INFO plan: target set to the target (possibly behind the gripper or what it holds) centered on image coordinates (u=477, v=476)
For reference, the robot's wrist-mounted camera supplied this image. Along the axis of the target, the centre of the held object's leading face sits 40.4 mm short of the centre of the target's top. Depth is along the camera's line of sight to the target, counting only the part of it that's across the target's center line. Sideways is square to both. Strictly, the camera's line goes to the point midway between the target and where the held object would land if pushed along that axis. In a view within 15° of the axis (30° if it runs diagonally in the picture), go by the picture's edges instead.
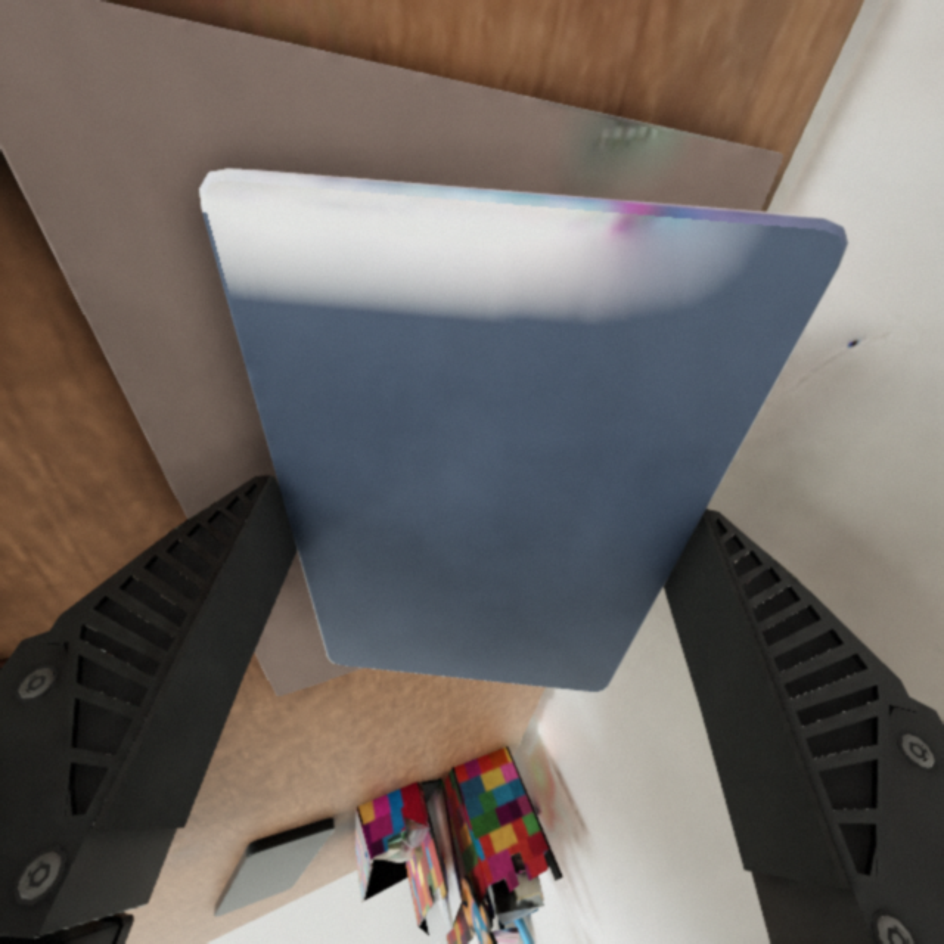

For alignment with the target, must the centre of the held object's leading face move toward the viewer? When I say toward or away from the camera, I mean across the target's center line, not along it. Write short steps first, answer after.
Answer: Leading end at [484, 507], target at [477, 476]
Gap along the axis ≈ 40.4 mm
Pushed straight on, it lands at [440, 436]
Its miss has a component of 54.4 px toward the viewer
Scale that way ≈ 1.95 px/mm
Offset = 54.4 / 1.95 = 27.9 mm
Answer: no
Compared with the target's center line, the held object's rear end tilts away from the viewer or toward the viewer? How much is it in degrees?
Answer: toward, 14°
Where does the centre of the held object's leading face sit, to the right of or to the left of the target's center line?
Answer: left
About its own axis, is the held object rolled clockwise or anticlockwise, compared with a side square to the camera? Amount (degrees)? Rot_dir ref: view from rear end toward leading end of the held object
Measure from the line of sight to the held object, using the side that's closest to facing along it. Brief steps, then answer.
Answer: Across its leading end, its midline runs from [306, 489] to [665, 525]
Square to the camera, that would run from [307, 494] to [667, 521]
So it's rolled about 2° clockwise
Answer: clockwise, 2°
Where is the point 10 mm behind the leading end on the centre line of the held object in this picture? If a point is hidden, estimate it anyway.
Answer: [482, 531]
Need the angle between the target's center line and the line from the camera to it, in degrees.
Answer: 45°
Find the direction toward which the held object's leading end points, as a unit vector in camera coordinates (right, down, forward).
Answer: [0.07, -0.59, 0.81]
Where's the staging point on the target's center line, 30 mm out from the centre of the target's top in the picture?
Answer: [510, 525]
